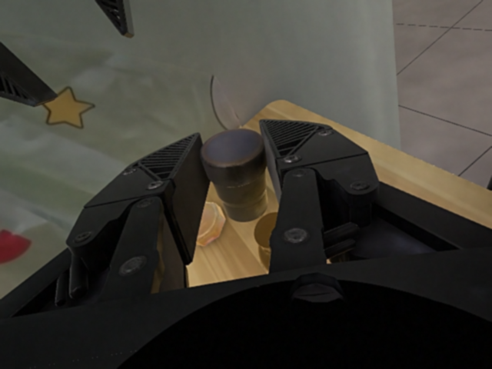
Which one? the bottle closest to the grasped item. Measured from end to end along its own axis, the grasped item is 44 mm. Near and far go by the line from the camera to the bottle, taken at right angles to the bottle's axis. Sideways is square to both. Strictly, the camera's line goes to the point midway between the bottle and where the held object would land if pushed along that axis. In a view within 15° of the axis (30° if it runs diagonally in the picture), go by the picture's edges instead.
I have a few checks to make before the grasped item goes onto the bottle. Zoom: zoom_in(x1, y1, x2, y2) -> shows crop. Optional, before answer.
zoom_in(150, 110, 340, 300)
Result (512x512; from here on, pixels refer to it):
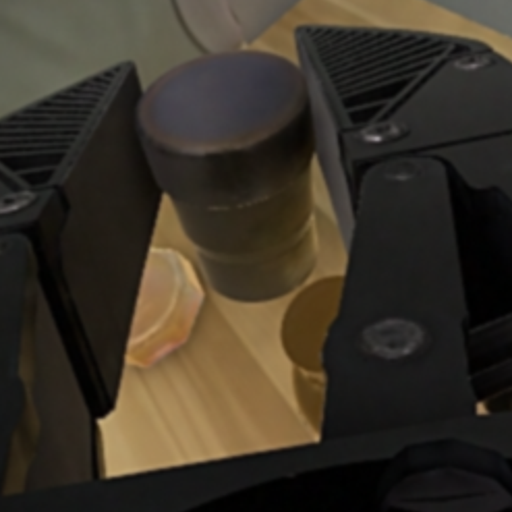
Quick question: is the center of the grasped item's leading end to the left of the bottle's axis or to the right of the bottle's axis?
Left
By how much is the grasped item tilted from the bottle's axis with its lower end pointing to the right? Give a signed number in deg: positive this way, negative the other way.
-18.7
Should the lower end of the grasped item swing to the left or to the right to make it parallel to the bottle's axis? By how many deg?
Right, 18.7°
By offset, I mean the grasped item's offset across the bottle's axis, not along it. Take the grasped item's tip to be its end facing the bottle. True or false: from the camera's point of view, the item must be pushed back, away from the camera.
False
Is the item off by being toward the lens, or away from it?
Away from the lens, 11 mm.
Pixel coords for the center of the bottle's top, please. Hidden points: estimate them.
[327, 322]
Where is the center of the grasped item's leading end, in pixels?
[259, 257]
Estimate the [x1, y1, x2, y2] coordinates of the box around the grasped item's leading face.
[202, 216, 318, 303]
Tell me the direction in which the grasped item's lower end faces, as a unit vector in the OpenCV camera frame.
[0.18, 0.72, 0.67]
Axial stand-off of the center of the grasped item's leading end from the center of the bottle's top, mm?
21 mm
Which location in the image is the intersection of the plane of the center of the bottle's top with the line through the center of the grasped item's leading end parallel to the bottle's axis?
[297, 299]
